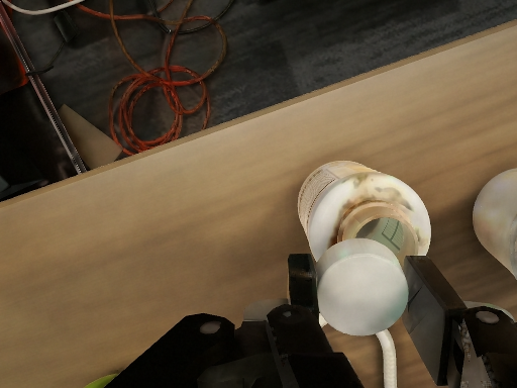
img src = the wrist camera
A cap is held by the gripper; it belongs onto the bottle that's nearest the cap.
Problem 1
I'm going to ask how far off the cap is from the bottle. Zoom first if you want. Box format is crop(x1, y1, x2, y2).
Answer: crop(250, 168, 470, 388)
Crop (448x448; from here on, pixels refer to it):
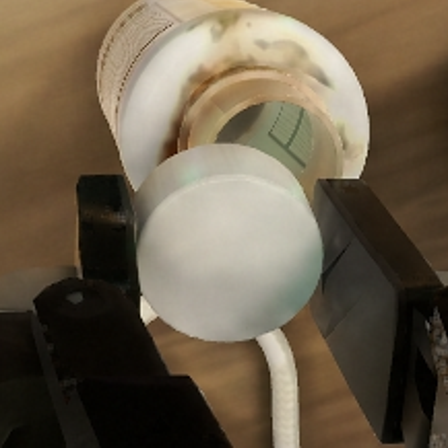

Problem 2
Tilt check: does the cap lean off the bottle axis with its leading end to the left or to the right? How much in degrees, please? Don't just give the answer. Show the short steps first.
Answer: Leading end at (217, 226)
10 mm back along its center line: (227, 257)
If it were straight, that would be at (229, 246)
The difference has a component of 0.8 px to the left
At about 7.13 px/mm, that's 0.8 / 7.13 = 0.1 mm
Its rear end leans asin(0.1 / 10) = 1° that way, so its leading end points to the right
So: 1° right

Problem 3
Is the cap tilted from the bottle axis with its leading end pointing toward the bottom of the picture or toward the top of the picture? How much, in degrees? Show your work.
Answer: Leading end at (217, 226)
10 mm back along its center line: (227, 257)
If it were straight, that would be at (229, 246)
The difference has a component of 11.7 px toward the bottom of the picture
At about 6.85 px/mm, that's 11.7 / 6.85 = 1.7 mm
Its rear end leans asin(1.7 / 10) = 10° that way, so its leading end points toward the top of the picture
So: 10° up

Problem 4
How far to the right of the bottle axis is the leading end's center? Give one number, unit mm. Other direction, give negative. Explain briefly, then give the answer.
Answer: Leading end at (217, 226), bottle at (273, 163)
Gap along the axis ≈ 3.2 mm
Pushed straight on, it lands at (214, 220)
Its miss has a component of 57.8 px to the left
Scale that way ≈ 6.61 px/mm
Offset = 57.8 / 6.61 = 8.7 mm
So: -8.7

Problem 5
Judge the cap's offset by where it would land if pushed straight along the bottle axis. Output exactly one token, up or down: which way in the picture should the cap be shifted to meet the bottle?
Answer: up
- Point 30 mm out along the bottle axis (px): (324, 218)
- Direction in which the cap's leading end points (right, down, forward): [0.03, -0.30, 0.95]
